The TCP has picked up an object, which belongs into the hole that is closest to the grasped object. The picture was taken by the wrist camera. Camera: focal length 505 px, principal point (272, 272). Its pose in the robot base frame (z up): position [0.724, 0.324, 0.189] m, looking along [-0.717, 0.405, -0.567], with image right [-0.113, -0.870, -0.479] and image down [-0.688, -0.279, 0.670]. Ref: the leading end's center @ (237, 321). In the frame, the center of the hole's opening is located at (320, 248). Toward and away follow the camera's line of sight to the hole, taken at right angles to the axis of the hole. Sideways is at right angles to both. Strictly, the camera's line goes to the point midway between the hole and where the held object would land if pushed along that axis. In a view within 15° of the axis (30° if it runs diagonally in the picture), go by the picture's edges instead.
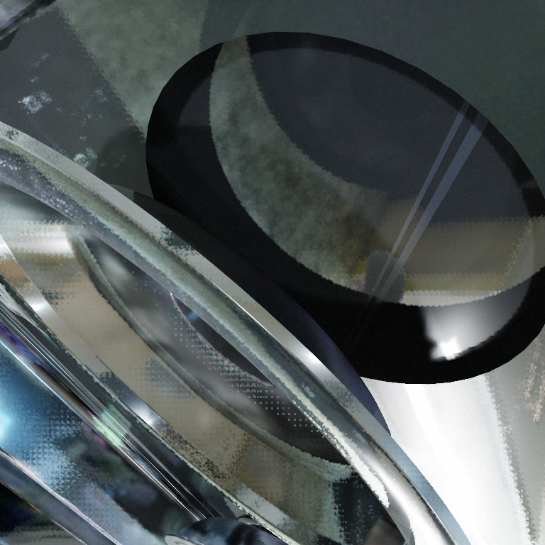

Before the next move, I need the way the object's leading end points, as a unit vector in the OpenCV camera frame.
[0.59, -0.66, 0.46]
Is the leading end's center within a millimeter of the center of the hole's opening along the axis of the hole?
No
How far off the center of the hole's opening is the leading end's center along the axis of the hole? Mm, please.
54.6 mm
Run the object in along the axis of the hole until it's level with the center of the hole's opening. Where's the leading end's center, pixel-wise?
(310, 220)
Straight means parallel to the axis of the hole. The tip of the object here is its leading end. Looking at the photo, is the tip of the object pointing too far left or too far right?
It's pointing too far right.
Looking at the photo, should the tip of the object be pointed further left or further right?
It should be pointed further left.
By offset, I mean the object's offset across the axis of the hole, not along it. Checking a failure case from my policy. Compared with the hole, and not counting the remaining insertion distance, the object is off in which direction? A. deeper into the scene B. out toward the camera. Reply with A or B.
B
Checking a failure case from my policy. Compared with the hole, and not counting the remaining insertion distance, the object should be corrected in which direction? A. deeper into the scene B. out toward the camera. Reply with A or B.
A
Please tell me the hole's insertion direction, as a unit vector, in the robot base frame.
[0.00, 0.00, -1.00]
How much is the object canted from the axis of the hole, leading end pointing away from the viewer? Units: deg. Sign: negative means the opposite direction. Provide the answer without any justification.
-7
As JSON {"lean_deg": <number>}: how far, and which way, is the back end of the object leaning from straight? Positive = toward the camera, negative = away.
{"lean_deg": -7}
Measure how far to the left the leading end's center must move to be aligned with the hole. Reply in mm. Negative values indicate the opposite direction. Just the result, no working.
-9.6
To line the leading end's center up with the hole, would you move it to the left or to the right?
Right
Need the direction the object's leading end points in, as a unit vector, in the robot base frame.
[0.06, -0.14, -0.99]
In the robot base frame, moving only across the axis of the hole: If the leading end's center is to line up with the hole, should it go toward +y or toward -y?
-y
